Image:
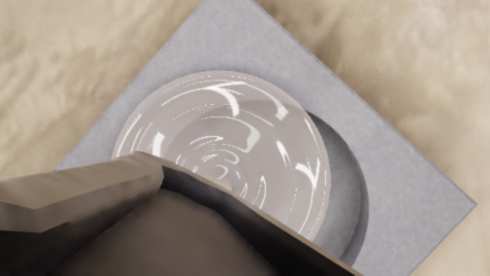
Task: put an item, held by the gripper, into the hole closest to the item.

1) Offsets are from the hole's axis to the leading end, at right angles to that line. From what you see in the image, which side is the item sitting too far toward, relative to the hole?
The left
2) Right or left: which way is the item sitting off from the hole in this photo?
left
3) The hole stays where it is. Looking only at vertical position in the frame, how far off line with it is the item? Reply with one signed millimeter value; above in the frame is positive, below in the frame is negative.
+10 mm
